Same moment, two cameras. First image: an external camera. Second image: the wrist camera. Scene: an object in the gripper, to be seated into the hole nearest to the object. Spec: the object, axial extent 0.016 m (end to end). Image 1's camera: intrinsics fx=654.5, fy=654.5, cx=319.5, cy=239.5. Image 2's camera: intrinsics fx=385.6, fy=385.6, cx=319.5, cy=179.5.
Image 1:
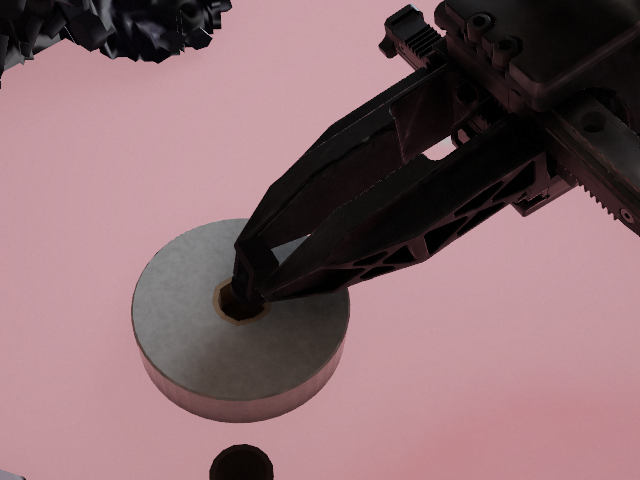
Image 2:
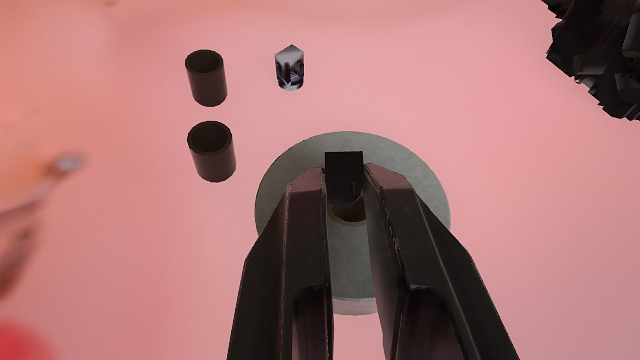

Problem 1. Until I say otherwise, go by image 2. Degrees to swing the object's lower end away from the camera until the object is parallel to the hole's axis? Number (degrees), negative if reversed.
-7
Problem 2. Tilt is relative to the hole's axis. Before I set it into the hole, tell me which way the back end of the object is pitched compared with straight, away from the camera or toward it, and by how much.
Toward the camera by 7°
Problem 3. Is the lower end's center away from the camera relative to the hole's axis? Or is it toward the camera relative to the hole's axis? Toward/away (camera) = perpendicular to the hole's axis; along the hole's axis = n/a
toward
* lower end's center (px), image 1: (251, 290)
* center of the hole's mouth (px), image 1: (242, 299)
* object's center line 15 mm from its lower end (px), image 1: (257, 255)
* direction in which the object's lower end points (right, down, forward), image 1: [-0.18, 0.65, 0.74]
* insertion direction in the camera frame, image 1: [-0.07, 0.63, 0.78]
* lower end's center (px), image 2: (341, 190)
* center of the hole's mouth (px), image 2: (352, 203)
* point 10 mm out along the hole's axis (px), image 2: (355, 185)
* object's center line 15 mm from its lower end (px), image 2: (344, 164)
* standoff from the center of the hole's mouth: 9 mm
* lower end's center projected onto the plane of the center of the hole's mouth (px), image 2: (339, 206)
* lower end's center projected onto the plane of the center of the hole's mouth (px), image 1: (252, 308)
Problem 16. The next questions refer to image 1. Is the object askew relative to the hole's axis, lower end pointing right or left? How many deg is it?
left, 7°
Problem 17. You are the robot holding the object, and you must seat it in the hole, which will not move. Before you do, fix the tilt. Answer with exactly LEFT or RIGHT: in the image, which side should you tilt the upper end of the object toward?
LEFT
